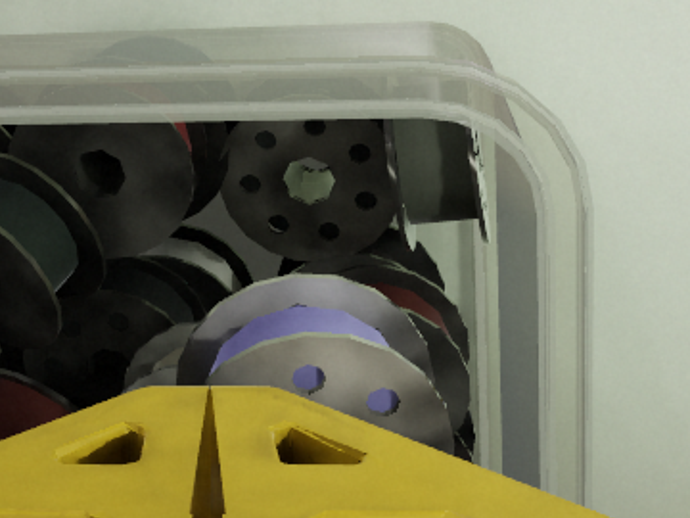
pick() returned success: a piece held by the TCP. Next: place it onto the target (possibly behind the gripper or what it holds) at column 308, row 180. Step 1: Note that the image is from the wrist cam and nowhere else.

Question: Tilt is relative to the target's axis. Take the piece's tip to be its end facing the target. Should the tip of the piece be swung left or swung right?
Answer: It should be swung right.
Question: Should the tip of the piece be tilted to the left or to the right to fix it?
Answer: The tip should be tilted to the right.
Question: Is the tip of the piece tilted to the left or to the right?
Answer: The tip is tilted to the left.
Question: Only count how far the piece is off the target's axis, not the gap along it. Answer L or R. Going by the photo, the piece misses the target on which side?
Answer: R
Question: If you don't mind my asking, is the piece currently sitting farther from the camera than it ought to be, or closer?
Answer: closer
